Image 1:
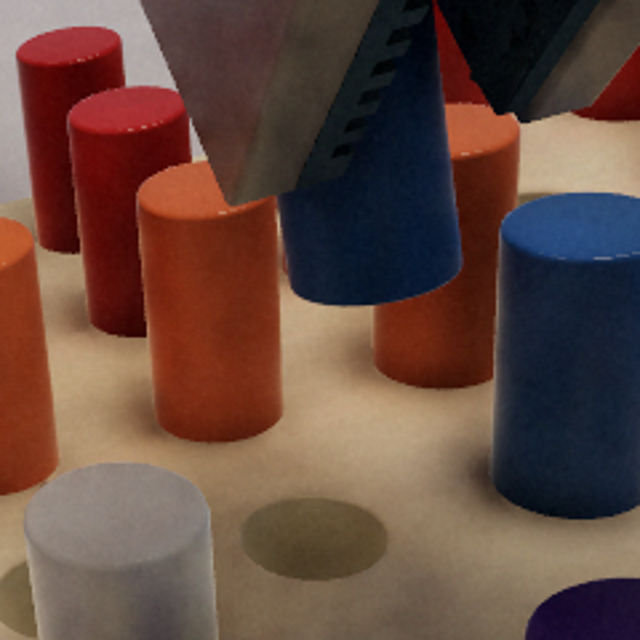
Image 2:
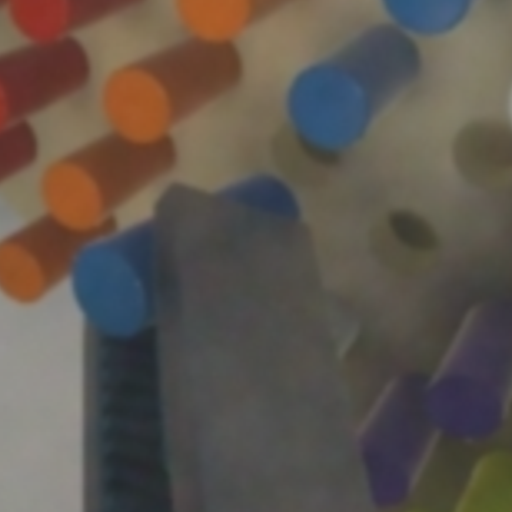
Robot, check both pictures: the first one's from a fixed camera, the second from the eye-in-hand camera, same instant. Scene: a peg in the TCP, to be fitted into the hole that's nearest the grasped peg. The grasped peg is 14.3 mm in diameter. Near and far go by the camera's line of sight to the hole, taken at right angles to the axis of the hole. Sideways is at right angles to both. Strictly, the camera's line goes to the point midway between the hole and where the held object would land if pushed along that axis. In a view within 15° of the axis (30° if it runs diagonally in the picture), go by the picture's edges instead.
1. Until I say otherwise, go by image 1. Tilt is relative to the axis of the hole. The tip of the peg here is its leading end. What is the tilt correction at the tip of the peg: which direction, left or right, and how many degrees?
Left, 6°
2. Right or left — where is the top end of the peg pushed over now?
It is pushed over to the left.
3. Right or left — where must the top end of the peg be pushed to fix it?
It must be pushed to the right.
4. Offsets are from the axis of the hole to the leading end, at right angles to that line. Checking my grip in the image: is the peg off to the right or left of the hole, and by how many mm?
Right, 5.8 mm
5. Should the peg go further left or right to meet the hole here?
left
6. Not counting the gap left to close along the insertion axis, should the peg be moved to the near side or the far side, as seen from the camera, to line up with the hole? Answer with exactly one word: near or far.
far
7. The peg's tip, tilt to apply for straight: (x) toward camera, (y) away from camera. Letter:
y
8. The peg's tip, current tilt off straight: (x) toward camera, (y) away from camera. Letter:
x
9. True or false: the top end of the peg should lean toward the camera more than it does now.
True
